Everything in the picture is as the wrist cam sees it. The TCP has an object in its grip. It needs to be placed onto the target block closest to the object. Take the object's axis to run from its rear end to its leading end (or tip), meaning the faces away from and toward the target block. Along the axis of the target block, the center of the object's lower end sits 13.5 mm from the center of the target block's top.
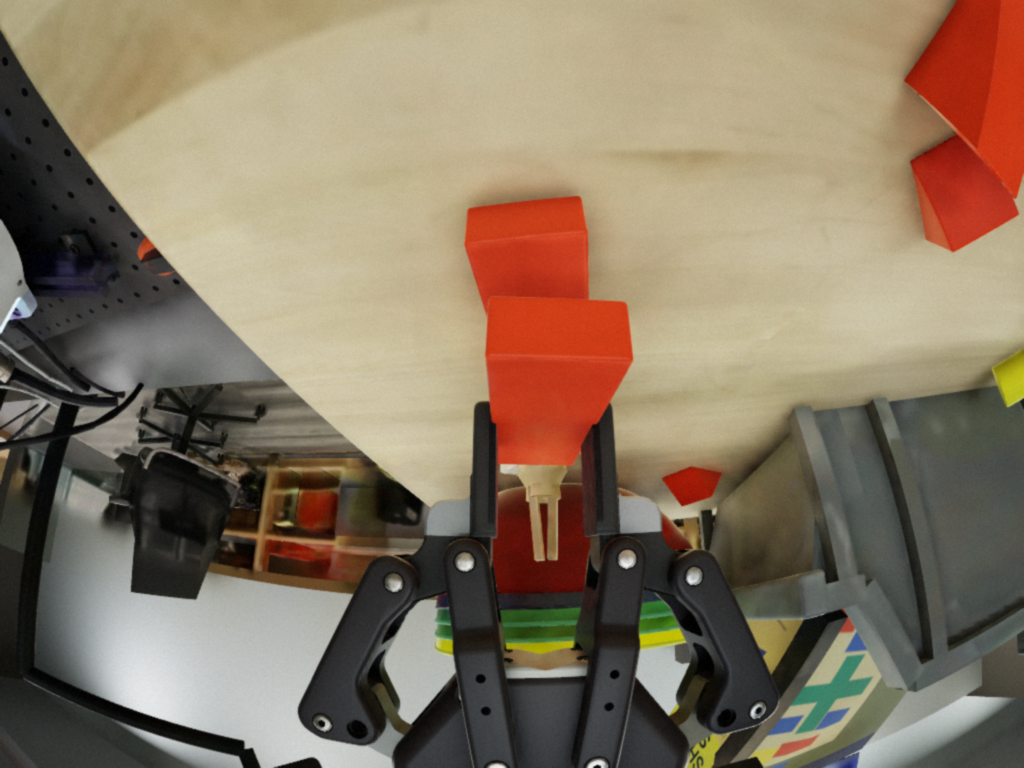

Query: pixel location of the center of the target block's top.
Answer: [542, 343]
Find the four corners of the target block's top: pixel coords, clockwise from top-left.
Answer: [461, 243], [590, 230], [589, 403], [514, 409]
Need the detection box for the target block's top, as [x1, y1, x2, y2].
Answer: [461, 230, 590, 409]
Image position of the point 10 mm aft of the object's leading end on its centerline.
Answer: [543, 414]
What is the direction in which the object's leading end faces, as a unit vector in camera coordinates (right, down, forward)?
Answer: [0.02, -0.92, 0.40]
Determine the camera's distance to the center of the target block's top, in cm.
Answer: 13.9 cm
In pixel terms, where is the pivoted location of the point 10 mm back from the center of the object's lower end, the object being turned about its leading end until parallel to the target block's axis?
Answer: [545, 413]
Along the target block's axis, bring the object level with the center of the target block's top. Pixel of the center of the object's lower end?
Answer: [541, 344]
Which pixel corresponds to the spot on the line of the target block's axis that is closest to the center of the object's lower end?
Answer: [544, 381]
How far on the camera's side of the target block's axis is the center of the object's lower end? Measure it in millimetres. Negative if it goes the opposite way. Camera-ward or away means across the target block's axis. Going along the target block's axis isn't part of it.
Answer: -0.5
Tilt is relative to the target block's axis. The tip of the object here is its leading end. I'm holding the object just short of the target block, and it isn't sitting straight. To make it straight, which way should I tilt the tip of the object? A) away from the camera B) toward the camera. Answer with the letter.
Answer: A
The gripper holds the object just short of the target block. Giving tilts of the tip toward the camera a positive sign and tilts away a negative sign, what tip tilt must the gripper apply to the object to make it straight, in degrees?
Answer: -5°
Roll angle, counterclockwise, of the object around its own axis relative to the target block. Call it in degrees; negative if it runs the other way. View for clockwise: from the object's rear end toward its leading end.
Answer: -9
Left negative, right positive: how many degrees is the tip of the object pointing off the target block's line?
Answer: 2°
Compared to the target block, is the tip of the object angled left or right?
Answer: Right.
